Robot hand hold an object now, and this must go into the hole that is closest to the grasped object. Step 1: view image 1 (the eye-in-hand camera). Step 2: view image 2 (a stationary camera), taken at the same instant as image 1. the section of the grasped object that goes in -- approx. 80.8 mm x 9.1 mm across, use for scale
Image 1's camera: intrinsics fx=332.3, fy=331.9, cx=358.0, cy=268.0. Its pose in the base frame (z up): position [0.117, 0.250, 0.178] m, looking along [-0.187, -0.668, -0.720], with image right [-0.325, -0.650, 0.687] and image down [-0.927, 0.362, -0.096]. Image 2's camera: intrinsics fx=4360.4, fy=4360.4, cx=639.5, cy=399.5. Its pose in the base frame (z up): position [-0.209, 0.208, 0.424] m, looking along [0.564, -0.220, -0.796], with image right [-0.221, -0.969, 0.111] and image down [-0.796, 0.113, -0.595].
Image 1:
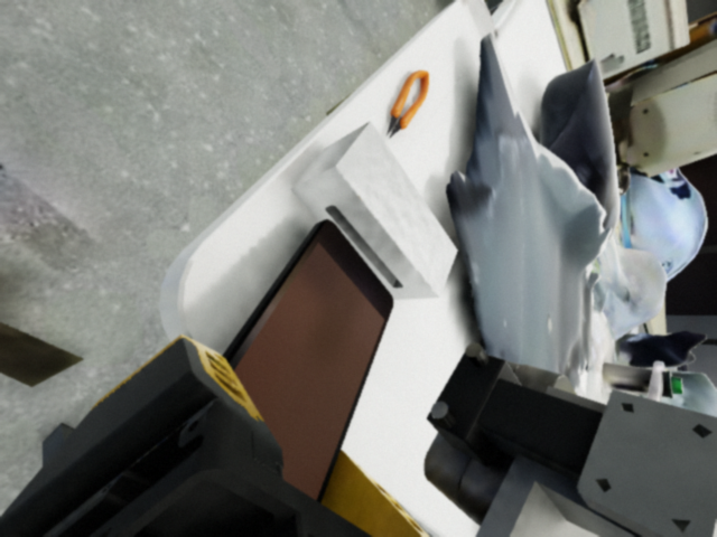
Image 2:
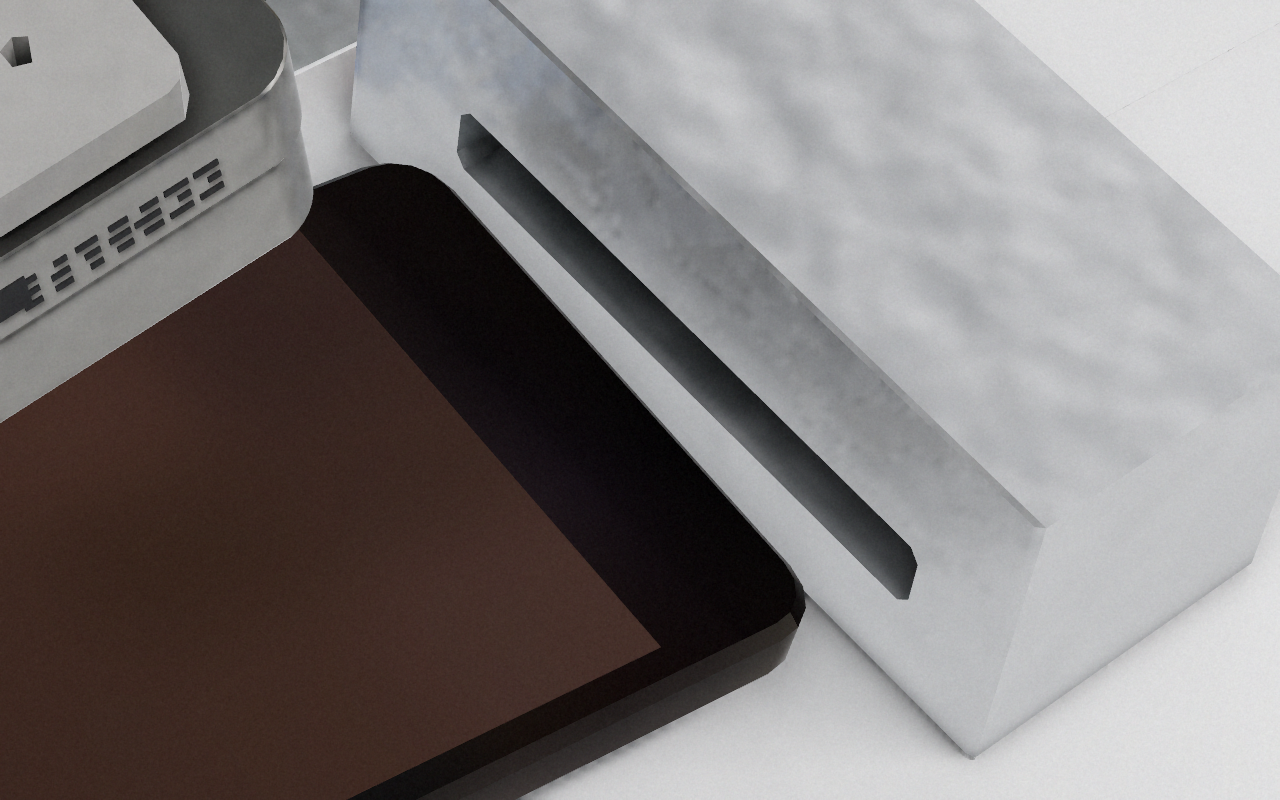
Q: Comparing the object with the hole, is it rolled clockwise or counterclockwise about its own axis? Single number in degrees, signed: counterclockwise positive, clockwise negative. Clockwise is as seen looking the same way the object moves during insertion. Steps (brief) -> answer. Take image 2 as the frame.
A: Across its leading end, its midline runs from (428, 184) to (807, 609)
Matched to the hole, that would run from (427, 185) to (808, 607)
So it's rolled about 0°
=> 0
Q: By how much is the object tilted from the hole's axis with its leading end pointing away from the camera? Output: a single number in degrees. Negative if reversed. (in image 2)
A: 7
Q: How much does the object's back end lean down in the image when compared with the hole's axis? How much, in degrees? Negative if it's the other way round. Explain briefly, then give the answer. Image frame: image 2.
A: Leading end at (611, 390)
50 mm back along its center line: (264, 541)
If it were straight, that would be at (271, 600)
The difference has a component of 53.4 px up in the image
At about 9.02 px/mm, that's 53.4 / 9.02 = 5.9 mm
Its back end leans asin(5.9 / 50) = 7° that way, so its leading end points down in the image
=> -7
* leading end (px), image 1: (360, 261)
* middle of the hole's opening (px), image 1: (366, 250)
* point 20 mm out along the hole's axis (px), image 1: (354, 272)
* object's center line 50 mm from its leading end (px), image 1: (331, 320)
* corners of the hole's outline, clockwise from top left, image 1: (323, 208), (334, 204), (404, 287), (393, 288)
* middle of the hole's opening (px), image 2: (678, 350)
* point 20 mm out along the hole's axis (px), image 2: (548, 430)
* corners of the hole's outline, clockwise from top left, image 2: (462, 105), (920, 556), (905, 608), (455, 161)
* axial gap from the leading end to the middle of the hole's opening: 10.3 mm
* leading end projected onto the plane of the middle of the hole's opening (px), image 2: (678, 348)
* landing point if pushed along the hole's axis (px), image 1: (367, 250)
